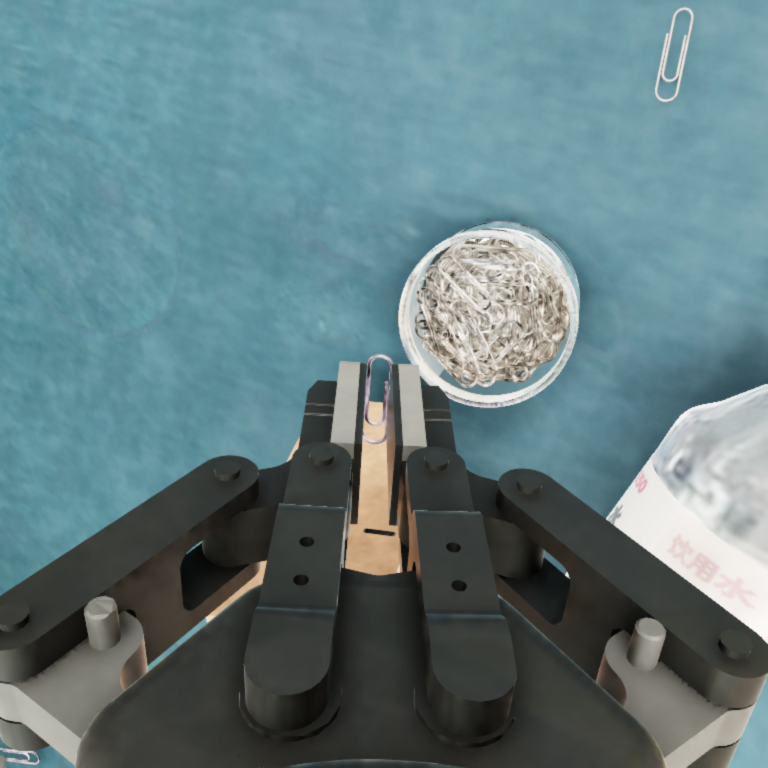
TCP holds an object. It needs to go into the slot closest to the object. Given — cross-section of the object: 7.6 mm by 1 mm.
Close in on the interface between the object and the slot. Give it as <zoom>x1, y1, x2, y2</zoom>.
<zoom>290, 330, 520, 560</zoom>
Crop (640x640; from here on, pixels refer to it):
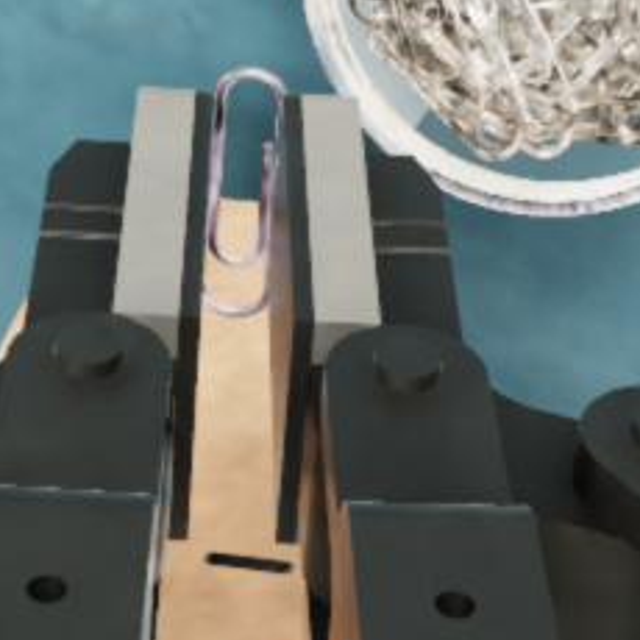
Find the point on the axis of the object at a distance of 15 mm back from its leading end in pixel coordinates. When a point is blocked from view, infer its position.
(240, 191)
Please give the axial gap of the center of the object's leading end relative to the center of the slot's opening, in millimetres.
28.5
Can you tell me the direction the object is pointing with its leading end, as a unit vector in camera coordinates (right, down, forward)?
[-0.06, 0.79, 0.61]
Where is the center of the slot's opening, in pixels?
(248, 562)
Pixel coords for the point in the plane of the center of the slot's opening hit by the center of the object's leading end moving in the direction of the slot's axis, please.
(245, 541)
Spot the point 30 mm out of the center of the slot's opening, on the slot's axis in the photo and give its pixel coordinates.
(233, 323)
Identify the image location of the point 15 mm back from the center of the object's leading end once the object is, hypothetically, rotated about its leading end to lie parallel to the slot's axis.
(223, 184)
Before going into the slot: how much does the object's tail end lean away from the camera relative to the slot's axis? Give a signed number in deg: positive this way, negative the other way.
-5
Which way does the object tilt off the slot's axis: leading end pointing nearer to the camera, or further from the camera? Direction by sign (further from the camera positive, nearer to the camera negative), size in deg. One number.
5
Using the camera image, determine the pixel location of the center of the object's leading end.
(231, 315)
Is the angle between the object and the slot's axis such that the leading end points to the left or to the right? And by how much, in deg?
6° left
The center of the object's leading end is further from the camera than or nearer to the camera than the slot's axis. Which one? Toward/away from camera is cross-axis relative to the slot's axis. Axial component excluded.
further
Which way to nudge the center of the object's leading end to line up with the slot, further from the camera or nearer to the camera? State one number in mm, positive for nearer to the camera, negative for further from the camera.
3.2
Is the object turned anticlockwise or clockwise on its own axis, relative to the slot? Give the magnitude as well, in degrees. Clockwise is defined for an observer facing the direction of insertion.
5° anticlockwise
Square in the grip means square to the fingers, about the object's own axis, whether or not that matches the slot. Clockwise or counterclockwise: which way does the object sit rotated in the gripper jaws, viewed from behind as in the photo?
Clockwise
